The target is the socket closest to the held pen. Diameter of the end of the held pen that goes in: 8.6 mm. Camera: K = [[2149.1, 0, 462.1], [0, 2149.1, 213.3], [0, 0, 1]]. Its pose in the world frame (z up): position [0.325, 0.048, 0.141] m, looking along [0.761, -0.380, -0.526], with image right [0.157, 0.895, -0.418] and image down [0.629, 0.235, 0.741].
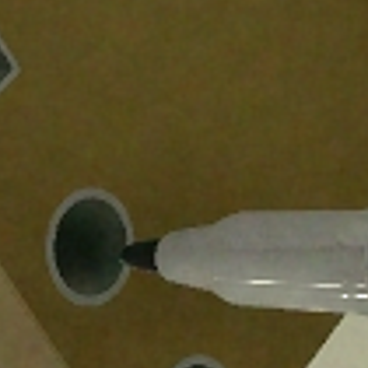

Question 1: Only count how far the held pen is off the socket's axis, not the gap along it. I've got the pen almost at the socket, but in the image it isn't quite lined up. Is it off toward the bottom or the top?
bottom

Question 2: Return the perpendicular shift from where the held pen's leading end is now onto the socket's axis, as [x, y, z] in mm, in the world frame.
[-0.5, -0.2, -0.3]

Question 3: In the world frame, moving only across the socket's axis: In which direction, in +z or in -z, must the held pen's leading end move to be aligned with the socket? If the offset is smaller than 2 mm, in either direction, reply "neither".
neither

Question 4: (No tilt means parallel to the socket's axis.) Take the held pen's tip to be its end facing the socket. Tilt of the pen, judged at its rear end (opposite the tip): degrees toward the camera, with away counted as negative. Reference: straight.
4.9°

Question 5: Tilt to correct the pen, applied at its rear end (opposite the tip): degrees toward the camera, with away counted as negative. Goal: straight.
-4.9°

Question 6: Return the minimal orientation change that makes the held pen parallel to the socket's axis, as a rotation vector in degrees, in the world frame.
[-3, -1, -4]

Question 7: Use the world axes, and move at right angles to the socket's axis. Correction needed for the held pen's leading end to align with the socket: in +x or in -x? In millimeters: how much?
-x, 1 mm

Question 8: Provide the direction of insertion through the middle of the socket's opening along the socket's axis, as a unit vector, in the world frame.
[0.33, -0.95, 0.00]
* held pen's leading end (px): [124, 254]
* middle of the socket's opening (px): [91, 246]
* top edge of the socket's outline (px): [93, 197]
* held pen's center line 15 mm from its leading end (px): [233, 258]
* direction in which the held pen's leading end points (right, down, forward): [-0.74, -0.01, 0.67]
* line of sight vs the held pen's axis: 38.7°
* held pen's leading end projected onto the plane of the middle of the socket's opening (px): [92, 253]
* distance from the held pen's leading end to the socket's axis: 1 mm
